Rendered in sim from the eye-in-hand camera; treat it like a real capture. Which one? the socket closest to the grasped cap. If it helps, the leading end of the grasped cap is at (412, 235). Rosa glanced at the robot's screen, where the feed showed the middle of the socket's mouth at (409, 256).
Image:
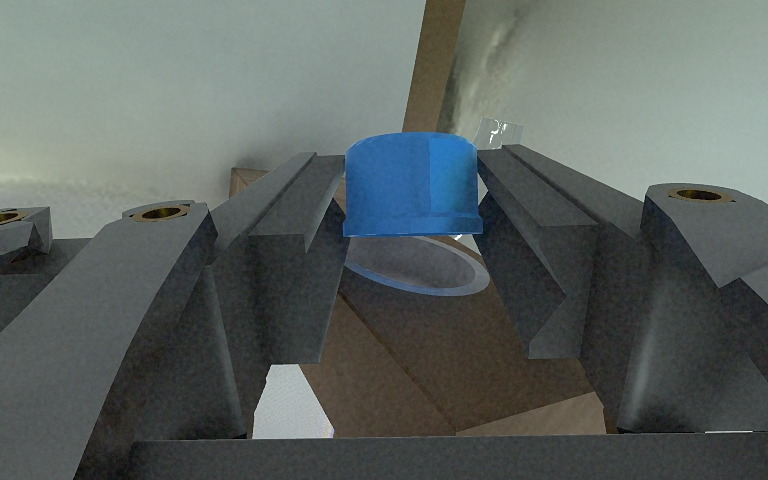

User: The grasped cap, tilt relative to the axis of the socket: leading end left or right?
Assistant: Right
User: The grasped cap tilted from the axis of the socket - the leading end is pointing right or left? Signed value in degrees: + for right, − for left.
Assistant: 15
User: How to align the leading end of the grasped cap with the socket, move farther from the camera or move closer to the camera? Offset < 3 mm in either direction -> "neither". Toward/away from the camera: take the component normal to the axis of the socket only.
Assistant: Farther
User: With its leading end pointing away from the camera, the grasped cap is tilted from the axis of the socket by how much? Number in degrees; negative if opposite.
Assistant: -18
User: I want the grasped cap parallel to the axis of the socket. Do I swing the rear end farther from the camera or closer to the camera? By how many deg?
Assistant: Closer, 18°
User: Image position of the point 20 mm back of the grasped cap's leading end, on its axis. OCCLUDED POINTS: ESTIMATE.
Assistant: (410, 150)
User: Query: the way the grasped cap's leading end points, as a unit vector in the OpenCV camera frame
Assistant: [0.02, 1.00, -0.01]
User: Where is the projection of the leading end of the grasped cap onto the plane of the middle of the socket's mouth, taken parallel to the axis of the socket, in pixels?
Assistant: (402, 276)
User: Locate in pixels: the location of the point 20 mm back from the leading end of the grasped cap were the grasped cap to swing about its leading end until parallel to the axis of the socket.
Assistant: (432, 151)
